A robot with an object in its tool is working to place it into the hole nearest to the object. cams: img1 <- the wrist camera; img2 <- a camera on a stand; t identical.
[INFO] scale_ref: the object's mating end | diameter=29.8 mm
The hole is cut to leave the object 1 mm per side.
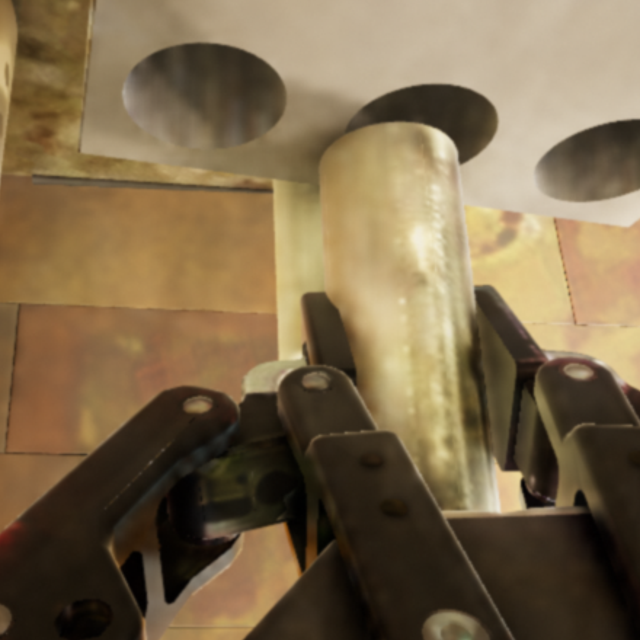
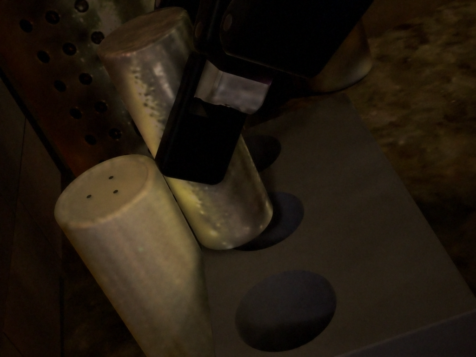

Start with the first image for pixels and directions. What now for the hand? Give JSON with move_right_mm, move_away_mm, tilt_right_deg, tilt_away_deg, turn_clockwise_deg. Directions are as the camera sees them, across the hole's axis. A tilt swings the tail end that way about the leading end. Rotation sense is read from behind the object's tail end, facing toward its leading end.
{"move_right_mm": 7.4, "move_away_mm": -6.9, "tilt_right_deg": 0, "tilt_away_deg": -1, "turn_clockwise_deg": 0}
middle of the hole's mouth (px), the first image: (419, 134)
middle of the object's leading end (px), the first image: (387, 161)
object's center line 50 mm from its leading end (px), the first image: (406, 379)
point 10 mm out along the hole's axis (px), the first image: (424, 174)
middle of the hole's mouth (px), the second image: (261, 220)
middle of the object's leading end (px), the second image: (235, 221)
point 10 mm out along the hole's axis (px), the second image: (252, 198)
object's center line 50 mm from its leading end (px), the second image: (179, 108)
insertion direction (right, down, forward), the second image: [0.33, 0.78, 0.53]
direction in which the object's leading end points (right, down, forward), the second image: [0.36, 0.77, 0.54]
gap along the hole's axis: 0.0008 m
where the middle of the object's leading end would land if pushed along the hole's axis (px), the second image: (235, 223)
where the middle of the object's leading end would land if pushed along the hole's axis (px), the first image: (386, 158)
